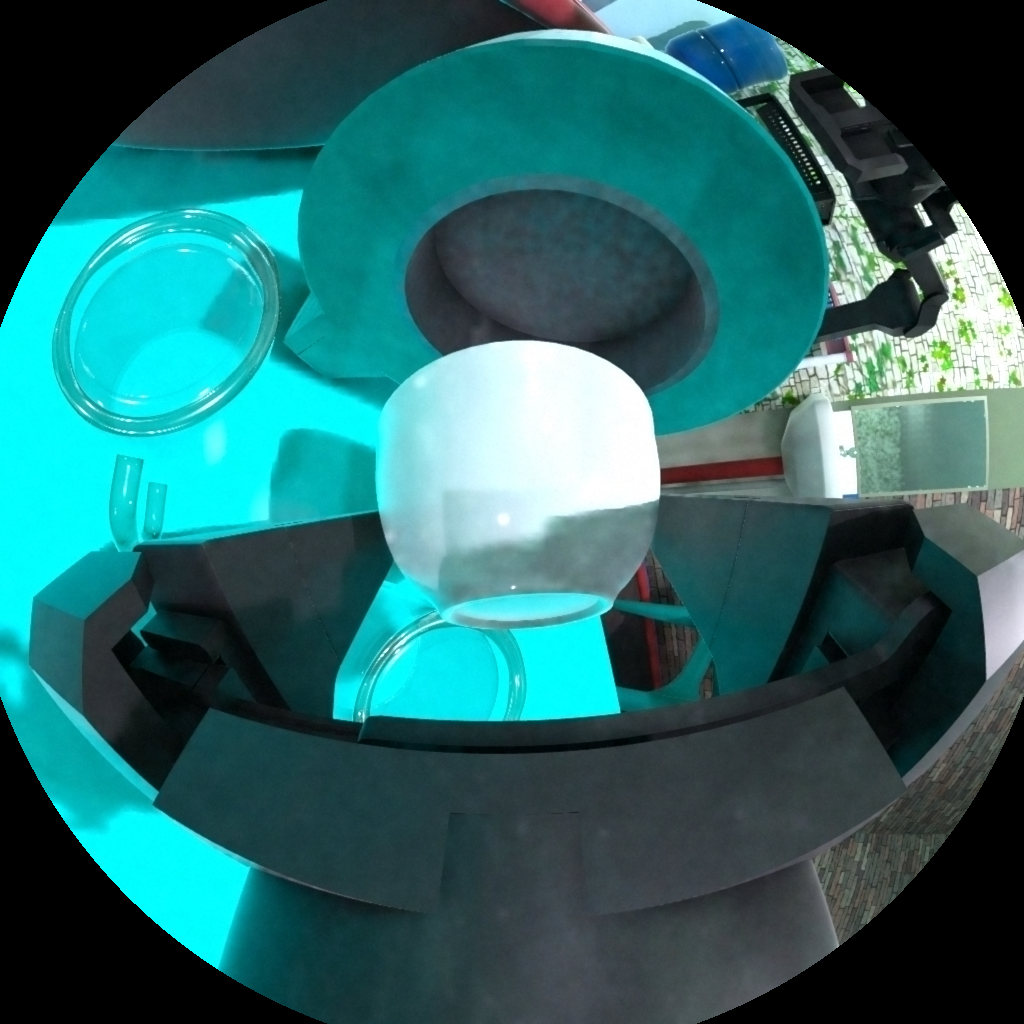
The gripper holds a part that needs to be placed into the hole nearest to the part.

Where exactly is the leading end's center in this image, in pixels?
(515, 450)
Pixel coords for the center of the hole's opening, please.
(550, 322)
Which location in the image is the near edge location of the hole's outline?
(578, 192)
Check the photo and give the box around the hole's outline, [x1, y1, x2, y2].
[405, 189, 705, 400]
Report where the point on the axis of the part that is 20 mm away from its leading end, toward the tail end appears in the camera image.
(519, 509)
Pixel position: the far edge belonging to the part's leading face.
(510, 513)
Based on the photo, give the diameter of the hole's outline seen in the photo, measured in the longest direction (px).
303
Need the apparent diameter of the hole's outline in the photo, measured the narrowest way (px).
206
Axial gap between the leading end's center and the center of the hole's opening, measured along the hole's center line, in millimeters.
30.9 mm
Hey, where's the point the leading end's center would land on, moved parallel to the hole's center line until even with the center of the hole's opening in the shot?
(532, 368)
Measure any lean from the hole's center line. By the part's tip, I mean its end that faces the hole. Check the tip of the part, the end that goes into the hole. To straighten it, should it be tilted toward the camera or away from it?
Toward the camera
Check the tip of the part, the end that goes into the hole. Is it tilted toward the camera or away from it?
Away from it
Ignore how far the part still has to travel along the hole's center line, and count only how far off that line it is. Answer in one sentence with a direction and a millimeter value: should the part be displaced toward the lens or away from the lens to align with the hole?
It should be displaced 24.4 mm toward the lens.
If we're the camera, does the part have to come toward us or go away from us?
toward us
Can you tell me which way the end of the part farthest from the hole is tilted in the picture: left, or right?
Right
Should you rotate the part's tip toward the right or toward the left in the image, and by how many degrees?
Toward the right, 12°
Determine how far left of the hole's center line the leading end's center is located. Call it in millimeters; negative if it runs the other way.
+3.0
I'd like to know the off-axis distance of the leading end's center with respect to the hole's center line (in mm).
24.6
